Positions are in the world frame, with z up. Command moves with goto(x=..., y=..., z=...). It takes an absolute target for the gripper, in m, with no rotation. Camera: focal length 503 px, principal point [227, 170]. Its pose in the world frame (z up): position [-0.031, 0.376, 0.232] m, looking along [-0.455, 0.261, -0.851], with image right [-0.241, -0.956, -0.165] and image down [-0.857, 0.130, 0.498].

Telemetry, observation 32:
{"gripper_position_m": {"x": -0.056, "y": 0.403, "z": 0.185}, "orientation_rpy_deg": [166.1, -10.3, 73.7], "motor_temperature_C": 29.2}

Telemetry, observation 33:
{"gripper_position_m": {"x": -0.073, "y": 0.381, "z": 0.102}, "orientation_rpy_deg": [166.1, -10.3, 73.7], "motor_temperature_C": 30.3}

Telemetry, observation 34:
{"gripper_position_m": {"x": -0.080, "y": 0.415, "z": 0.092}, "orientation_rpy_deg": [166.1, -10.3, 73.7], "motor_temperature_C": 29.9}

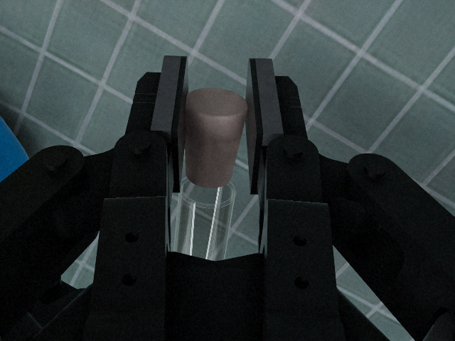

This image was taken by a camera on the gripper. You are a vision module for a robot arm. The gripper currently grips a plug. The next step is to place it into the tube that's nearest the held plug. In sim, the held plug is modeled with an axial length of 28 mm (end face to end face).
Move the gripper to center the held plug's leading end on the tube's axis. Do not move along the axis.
goto(x=-0.080, y=0.415, z=0.094)
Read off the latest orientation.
[166.1, -10.3, 73.7]
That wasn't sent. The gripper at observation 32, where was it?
{"x": -0.056, "y": 0.403, "z": 0.185}
